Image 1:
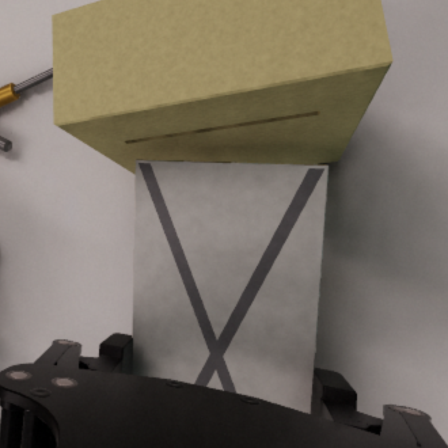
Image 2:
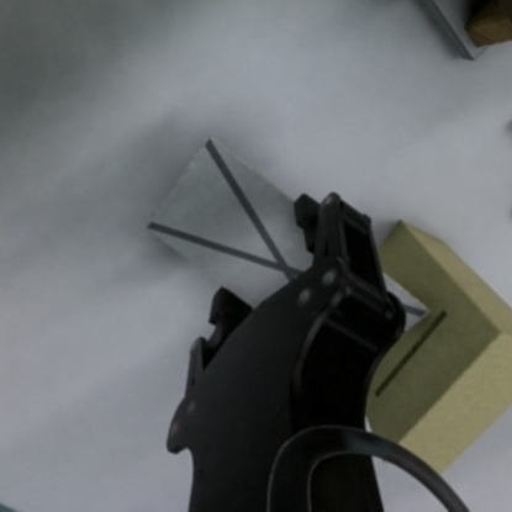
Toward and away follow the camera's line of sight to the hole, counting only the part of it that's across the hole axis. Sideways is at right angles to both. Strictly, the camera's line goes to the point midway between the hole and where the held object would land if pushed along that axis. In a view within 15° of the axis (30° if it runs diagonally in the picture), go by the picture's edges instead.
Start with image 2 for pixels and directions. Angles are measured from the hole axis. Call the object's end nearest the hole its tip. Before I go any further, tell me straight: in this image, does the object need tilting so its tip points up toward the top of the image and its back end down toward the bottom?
Yes
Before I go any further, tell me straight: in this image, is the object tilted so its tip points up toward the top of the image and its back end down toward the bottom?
No
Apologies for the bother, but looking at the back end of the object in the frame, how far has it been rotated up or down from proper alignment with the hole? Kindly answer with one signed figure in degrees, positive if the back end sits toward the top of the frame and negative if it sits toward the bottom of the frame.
+17.0°
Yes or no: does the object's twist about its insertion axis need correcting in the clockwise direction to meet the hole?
No
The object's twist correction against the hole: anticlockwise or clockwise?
The twist correction is anticlockwise.
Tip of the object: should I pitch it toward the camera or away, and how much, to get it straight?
Away, 8.7°
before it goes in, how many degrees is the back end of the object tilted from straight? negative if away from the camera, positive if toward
-8.7°
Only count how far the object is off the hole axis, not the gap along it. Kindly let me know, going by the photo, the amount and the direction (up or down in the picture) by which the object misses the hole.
Up, 1 mm
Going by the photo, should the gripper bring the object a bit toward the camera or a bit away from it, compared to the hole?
A bit toward the camera, 5 mm.
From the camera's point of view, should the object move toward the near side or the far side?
Toward the near side.
